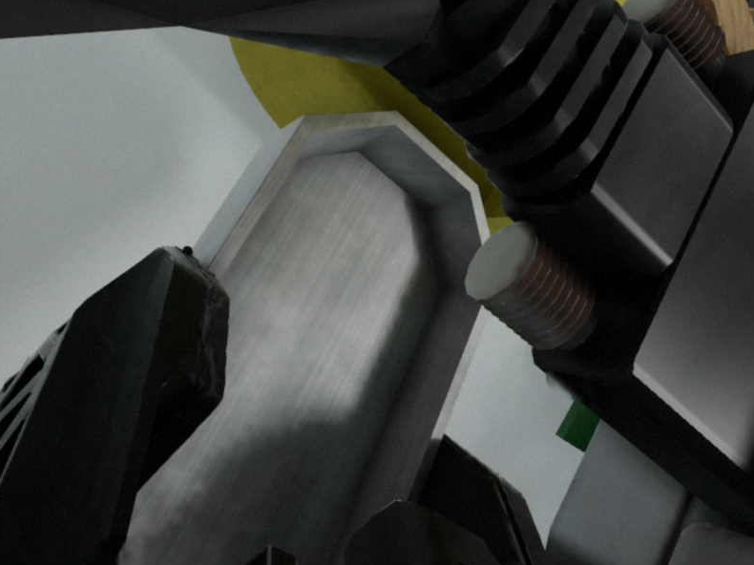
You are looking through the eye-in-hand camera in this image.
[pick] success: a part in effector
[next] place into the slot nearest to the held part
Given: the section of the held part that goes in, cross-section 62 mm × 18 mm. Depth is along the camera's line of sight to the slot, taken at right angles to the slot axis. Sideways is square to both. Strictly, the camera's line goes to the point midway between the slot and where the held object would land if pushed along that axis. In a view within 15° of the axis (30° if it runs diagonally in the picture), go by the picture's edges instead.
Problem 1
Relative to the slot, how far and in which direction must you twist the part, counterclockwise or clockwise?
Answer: Twist it 7.9° clockwise.
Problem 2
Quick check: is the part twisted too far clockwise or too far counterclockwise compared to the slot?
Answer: counterclockwise
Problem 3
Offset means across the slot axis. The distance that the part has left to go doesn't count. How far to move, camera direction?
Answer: 3 mm toward the camera.
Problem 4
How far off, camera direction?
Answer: 3 mm too far from the camera.
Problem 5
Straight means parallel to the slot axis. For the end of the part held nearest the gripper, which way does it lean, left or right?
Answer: right
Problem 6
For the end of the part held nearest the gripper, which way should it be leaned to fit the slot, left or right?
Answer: left
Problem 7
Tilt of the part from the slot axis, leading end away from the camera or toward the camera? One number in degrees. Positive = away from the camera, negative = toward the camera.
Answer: 6.2
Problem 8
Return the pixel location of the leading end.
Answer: (416,158)
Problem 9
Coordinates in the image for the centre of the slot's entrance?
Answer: (429,136)
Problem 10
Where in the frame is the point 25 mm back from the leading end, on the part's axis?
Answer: (375,239)
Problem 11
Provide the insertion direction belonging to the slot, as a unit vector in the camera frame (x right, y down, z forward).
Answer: [0.43, -0.78, 0.46]
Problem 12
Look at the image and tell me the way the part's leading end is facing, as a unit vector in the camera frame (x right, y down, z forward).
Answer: [0.33, -0.77, 0.54]
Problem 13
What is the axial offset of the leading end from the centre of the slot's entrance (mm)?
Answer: 6
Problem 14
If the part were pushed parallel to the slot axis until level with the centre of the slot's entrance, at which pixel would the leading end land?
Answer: (426,141)
